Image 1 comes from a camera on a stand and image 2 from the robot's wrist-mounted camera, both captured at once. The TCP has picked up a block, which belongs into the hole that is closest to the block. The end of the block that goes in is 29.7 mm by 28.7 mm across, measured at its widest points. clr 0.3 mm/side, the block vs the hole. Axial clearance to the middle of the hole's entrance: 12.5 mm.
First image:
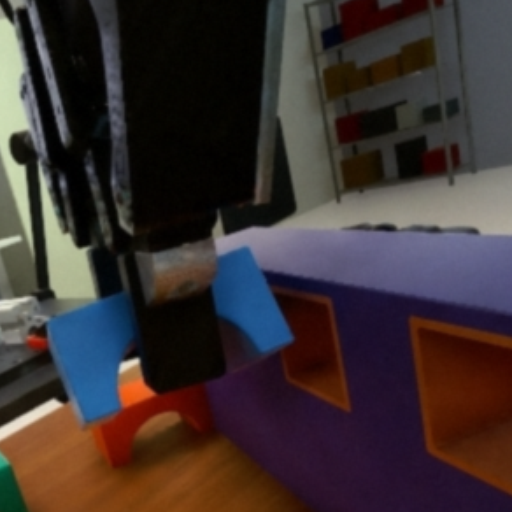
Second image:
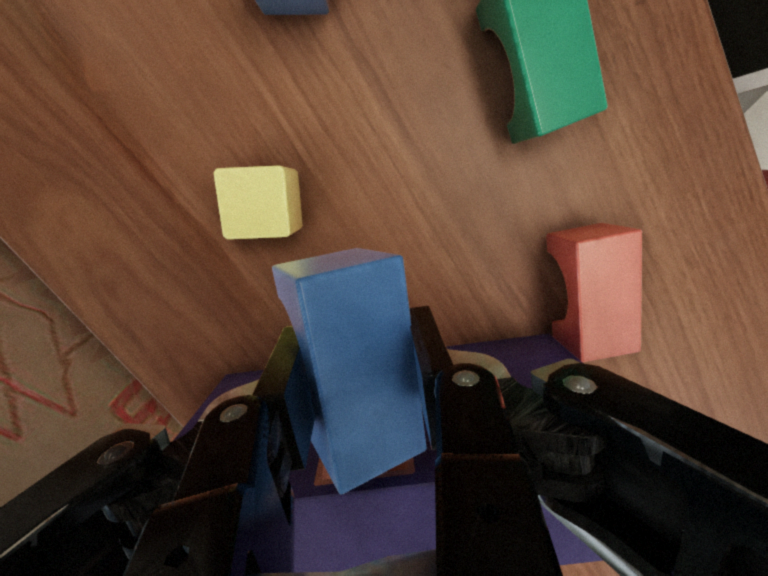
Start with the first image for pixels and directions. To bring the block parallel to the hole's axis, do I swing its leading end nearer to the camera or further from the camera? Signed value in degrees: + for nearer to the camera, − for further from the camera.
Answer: 0

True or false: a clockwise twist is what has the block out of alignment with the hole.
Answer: False

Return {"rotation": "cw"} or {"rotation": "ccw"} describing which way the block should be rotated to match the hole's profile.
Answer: {"rotation": "cw"}

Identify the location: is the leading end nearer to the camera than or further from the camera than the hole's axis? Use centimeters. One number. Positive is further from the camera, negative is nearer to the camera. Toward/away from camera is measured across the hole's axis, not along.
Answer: -0.36

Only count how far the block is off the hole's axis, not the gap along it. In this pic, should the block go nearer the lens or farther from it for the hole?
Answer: Farther

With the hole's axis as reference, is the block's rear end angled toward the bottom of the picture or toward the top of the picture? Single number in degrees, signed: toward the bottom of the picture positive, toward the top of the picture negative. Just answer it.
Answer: 1

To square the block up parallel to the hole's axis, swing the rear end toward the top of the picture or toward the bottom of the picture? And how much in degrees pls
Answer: 1° up

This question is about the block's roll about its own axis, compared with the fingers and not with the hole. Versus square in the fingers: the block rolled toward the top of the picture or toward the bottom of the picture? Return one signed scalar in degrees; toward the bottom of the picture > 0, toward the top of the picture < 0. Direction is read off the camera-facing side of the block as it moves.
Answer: -26
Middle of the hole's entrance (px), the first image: (306, 344)
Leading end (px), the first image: (254, 306)
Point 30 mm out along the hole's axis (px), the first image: (215, 377)
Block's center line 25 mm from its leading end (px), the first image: (177, 336)
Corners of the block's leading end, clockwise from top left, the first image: (249, 243), (296, 341), (259, 362), (220, 279)
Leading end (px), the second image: (365, 444)
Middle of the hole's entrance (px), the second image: (365, 442)
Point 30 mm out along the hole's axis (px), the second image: (353, 371)
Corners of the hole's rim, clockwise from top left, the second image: (332, 421), (402, 412), (408, 469), (320, 479)
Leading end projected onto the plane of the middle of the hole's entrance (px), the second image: (370, 475)
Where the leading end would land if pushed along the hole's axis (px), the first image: (292, 293)
